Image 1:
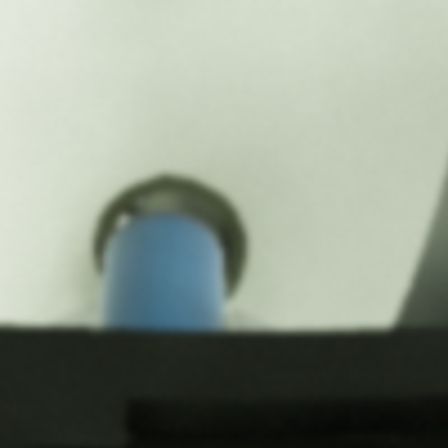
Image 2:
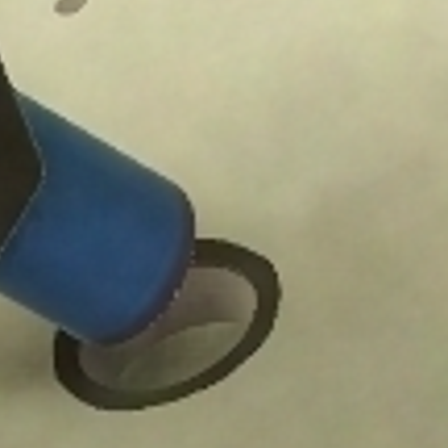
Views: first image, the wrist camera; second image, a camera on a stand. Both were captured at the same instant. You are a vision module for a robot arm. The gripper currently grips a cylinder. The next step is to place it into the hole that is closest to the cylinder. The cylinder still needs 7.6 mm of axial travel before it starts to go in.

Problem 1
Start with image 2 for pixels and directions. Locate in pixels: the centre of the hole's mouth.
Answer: (166, 324)
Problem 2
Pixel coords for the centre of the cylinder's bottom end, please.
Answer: (132, 263)
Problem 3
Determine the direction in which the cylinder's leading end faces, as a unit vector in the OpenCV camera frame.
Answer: [0.67, 0.39, 0.63]
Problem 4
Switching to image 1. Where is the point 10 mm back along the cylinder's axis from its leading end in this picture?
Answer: (162, 298)
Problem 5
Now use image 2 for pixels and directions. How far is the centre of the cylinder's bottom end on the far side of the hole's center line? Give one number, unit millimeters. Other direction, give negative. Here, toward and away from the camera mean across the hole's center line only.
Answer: 0.2
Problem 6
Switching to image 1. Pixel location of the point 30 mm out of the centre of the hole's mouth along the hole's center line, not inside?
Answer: (145, 270)
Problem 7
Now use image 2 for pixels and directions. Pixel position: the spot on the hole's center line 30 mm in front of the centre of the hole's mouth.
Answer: (54, 75)
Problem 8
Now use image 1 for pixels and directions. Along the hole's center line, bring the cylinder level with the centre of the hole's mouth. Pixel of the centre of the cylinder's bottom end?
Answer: (169, 253)
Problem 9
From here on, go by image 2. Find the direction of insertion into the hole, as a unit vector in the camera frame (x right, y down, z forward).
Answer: [0.32, 0.73, 0.60]
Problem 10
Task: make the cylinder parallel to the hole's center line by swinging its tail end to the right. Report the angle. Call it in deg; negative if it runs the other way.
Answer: 27
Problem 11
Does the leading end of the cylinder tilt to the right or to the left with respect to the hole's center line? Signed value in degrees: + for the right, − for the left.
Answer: 27
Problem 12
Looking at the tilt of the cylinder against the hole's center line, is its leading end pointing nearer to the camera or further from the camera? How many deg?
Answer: 7 degrees further
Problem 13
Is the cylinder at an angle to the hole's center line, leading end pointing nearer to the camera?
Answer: No
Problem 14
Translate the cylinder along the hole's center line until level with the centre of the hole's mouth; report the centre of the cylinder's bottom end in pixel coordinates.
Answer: (160, 325)
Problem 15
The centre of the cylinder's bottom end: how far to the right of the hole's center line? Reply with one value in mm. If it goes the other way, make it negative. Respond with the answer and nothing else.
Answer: -0.5
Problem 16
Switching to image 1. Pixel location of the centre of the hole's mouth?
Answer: (171, 250)
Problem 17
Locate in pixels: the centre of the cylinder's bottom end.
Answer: (163, 258)
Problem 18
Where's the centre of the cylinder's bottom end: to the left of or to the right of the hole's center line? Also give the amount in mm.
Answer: 0.3 mm left
